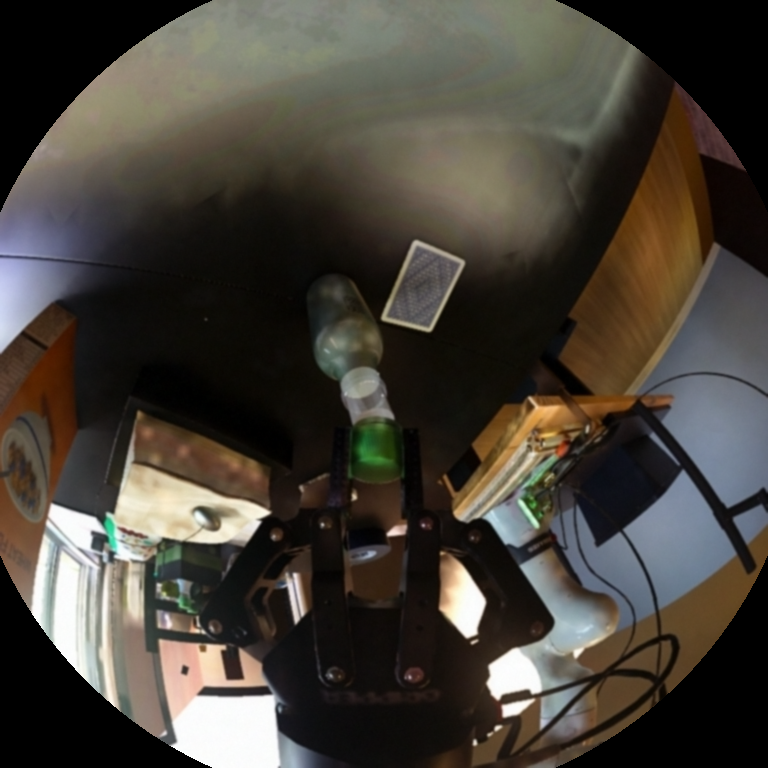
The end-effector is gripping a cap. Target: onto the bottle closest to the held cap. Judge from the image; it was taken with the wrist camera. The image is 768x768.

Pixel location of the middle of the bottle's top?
(374, 423)
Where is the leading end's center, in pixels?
(377, 431)
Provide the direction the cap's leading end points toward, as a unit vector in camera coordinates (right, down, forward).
[0.00, -0.71, 0.70]
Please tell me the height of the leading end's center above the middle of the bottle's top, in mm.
4 mm
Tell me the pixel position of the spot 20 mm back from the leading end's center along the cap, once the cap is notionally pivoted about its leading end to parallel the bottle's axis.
(388, 464)
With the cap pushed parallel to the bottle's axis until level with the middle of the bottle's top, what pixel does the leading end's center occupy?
(375, 426)
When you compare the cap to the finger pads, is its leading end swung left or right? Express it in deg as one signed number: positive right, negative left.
0
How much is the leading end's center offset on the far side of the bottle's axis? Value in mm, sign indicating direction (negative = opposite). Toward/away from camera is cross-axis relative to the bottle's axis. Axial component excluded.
+2
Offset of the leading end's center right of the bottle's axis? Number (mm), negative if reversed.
0
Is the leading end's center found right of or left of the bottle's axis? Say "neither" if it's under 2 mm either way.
neither
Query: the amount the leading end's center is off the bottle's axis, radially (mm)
2 mm
